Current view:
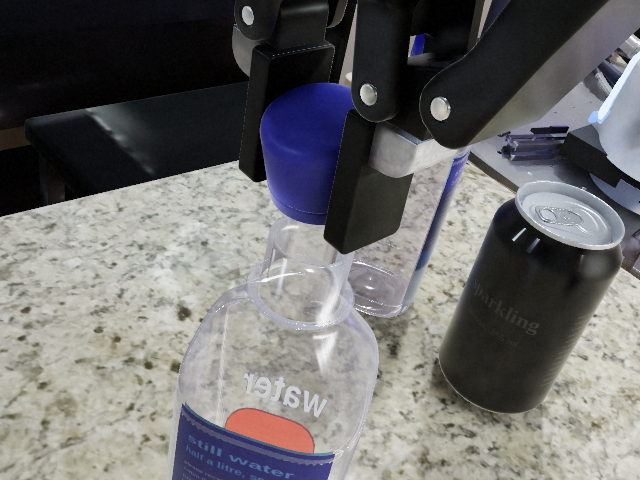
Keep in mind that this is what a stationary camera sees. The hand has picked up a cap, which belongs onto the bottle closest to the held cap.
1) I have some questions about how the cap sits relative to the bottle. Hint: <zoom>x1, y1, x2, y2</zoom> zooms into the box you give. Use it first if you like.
<zoom>170, 40, 470, 340</zoom>
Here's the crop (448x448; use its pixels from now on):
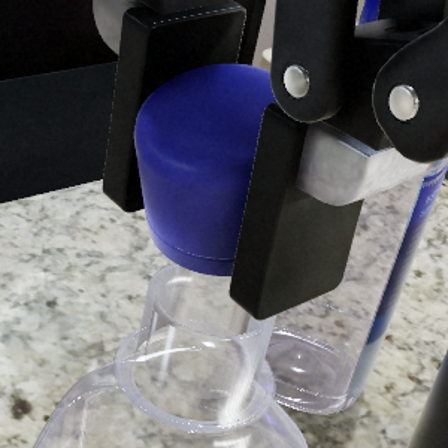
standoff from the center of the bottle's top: 19.8 mm
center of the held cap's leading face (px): (231, 213)
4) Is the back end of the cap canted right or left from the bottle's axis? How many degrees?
left, 13°
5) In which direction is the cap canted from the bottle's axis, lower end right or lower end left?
right
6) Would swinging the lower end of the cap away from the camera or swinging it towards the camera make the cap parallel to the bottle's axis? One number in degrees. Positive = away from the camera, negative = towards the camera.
-15
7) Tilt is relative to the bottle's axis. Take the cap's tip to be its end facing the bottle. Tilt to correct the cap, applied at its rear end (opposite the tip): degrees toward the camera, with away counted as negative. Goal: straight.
-15°
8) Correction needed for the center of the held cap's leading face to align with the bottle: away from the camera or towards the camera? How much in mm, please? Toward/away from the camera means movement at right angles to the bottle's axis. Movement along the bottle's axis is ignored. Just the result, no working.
away, 0.5 mm
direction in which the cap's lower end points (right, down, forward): [0.07, 0.64, 0.76]
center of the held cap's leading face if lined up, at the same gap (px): (233, 212)
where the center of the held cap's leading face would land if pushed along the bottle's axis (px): (211, 299)
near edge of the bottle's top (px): (203, 339)
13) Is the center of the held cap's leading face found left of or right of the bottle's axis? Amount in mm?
left, 0.3 mm
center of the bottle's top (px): (213, 298)
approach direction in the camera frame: [-0.19, 0.78, 0.59]
